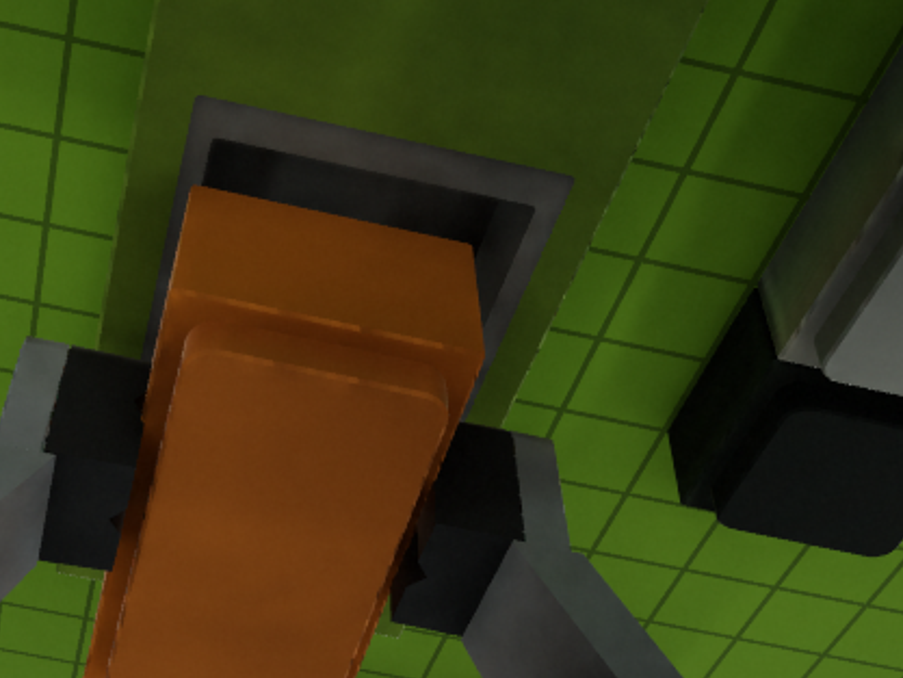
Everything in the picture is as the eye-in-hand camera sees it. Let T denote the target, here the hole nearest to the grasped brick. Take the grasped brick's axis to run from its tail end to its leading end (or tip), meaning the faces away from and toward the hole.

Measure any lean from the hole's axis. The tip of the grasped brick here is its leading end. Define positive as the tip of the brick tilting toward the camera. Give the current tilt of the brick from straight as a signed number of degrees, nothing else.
-6

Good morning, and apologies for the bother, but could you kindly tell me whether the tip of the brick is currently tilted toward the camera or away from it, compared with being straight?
Away

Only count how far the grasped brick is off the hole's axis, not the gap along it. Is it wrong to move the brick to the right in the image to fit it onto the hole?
No

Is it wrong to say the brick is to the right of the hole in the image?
Yes

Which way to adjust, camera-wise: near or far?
Near.

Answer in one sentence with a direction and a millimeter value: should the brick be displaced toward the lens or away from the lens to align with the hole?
It should be displaced 2.2 mm toward the lens.

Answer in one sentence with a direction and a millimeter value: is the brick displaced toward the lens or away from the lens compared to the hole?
It is displaced 2.2 mm away from the lens.
